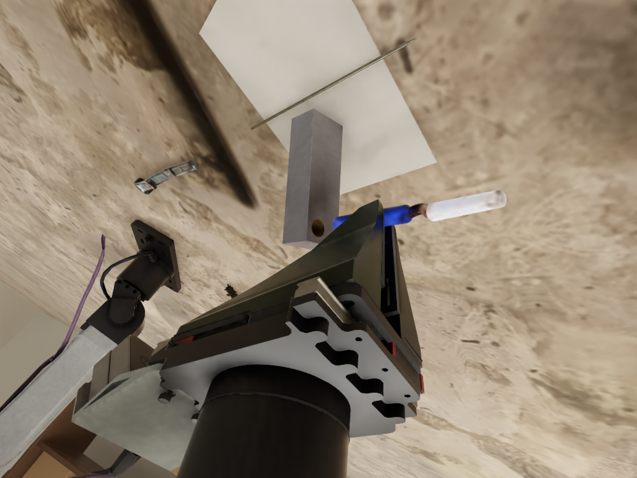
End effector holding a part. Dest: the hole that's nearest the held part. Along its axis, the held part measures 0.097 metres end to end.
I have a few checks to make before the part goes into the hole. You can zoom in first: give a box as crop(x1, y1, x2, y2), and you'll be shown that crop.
crop(280, 180, 380, 280)
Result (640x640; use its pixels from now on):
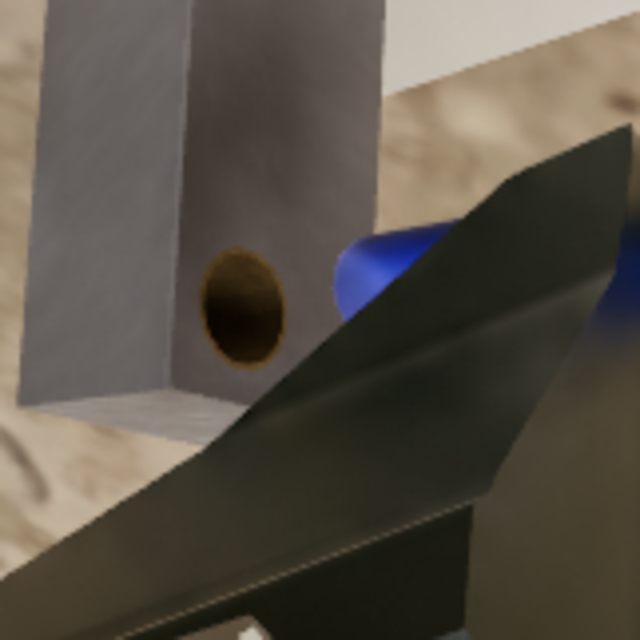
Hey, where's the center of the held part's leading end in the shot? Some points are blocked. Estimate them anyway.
(353, 291)
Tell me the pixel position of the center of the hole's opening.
(244, 309)
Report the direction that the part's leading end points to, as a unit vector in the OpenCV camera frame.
[-0.72, 0.11, 0.69]
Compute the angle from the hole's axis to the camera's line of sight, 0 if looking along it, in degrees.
47°
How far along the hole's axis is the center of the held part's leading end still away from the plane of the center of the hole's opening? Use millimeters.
12.0 mm
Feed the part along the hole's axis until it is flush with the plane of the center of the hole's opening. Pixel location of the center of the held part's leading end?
(262, 304)
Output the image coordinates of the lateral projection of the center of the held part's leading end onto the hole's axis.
(335, 295)
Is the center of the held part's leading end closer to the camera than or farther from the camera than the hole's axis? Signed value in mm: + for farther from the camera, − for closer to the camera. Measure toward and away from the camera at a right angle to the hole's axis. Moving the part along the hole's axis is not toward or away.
2.7
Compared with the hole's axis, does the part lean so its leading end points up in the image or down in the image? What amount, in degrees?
down, 1°
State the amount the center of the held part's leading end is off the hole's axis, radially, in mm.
2.8 mm
